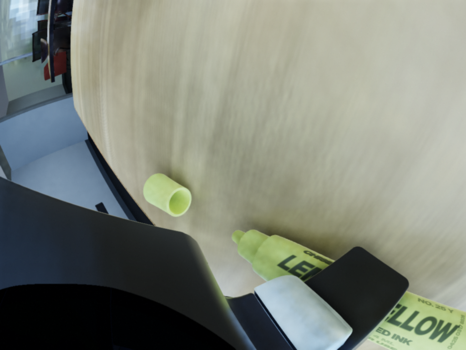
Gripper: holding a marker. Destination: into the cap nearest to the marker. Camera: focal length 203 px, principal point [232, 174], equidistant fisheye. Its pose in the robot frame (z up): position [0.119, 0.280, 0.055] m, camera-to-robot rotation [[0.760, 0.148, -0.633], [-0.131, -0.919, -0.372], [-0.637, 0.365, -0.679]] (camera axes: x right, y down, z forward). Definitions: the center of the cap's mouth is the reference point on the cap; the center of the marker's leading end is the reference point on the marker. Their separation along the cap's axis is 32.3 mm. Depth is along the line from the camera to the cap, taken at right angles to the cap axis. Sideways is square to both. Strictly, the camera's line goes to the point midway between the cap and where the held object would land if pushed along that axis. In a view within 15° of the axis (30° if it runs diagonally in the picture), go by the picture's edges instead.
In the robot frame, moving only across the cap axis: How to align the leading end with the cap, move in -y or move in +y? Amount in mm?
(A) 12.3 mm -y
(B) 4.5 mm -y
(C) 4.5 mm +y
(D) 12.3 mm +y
C
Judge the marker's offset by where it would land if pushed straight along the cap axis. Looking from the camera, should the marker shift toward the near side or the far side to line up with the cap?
Near side
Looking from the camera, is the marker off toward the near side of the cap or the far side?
Far side
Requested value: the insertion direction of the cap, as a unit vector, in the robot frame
[-0.99, 0.12, 0.00]
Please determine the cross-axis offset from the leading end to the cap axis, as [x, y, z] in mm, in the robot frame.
[0.5, 4.5, 3.0]
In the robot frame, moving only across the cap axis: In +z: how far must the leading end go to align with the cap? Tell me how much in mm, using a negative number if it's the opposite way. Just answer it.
3.0
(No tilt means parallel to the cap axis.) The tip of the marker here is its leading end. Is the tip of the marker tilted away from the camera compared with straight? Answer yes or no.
yes
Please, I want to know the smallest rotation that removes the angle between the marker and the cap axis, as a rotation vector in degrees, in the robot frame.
[1, 9, -5]
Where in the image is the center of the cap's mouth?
[179, 202]
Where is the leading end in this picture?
[233, 233]
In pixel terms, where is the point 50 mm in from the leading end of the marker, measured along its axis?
[340, 294]
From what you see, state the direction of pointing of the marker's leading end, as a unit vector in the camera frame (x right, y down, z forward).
[-0.66, -0.23, 0.71]
